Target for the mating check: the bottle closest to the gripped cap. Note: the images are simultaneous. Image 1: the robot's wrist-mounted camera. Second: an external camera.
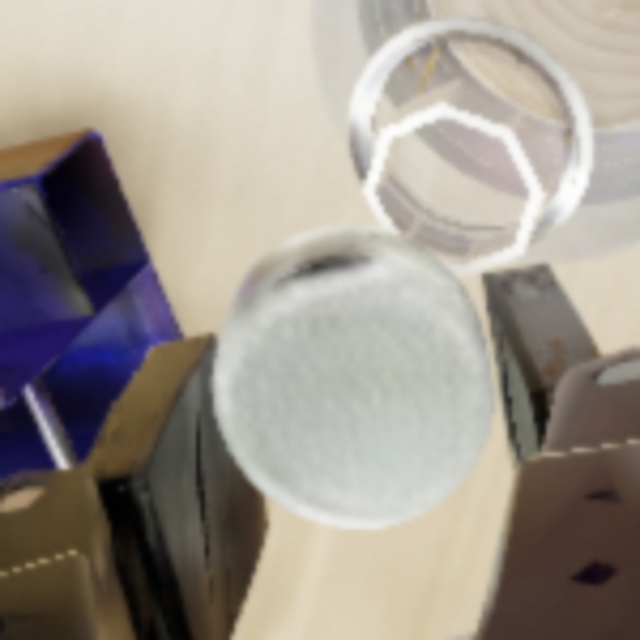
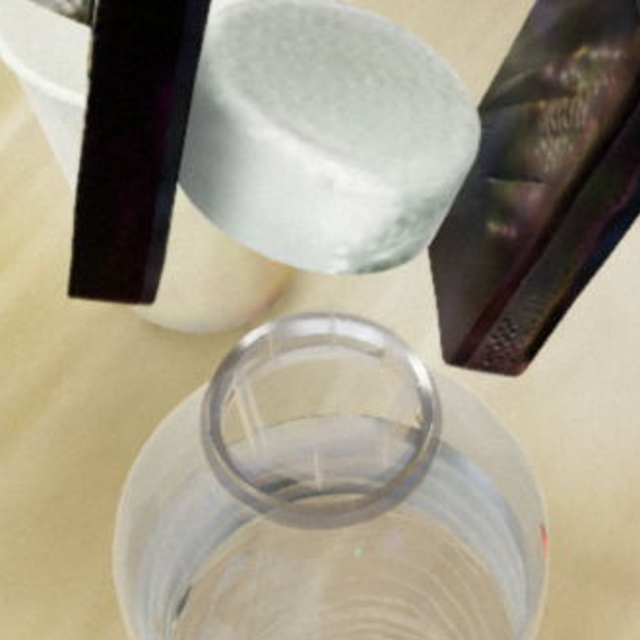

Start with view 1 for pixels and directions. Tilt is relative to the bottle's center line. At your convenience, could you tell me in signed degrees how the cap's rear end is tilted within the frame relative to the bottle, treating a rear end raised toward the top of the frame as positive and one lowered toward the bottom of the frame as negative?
+12°

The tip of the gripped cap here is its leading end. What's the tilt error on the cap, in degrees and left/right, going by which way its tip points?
16° left

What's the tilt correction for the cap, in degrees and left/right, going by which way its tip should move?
16° right

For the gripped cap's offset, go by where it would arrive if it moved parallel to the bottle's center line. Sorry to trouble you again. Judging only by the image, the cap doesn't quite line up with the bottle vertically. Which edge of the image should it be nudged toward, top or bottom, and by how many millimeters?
Top, 1.8 mm
